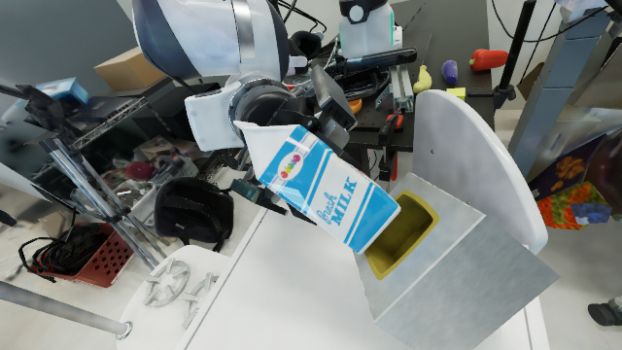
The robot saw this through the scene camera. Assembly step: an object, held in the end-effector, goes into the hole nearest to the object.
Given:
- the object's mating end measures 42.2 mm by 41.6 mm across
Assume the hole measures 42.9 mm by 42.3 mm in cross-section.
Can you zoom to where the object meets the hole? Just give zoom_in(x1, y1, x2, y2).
zoom_in(190, 30, 480, 320)
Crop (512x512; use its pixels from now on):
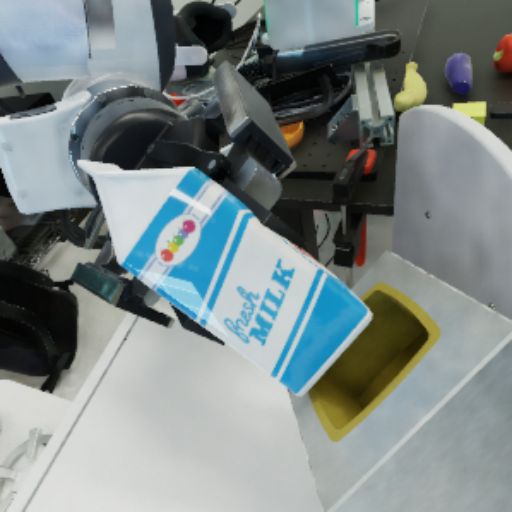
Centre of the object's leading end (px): (325, 337)
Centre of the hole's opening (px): (359, 352)
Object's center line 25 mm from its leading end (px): (274, 298)
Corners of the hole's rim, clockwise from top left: (378, 284), (438, 333), (334, 439), (304, 365)
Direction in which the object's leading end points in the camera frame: [0.79, 0.60, 0.07]
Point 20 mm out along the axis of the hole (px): (313, 318)
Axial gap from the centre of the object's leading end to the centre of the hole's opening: 2.4 mm
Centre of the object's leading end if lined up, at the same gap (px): (353, 348)
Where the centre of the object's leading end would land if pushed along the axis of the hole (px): (330, 341)
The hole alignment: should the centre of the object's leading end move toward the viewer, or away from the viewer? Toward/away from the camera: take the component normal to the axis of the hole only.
Toward
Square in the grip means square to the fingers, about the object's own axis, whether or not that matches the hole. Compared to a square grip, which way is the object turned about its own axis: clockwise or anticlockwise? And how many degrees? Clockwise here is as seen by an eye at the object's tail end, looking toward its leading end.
1 degree clockwise
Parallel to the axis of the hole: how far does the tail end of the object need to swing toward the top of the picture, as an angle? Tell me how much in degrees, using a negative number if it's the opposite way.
-1
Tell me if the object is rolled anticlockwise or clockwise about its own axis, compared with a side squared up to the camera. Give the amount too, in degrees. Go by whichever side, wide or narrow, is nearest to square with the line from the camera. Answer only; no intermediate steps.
10 degrees clockwise
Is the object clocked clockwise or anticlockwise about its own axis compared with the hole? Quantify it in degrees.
2 degrees anticlockwise
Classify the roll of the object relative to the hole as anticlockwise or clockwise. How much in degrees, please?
2 degrees anticlockwise
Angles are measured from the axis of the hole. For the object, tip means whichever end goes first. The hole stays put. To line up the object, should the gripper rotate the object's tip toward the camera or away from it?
Rotate the tip 4° away from the camera.
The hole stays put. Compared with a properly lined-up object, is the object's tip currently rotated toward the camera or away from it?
The tip is rotated 4° toward the camera.
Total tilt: 4 degrees
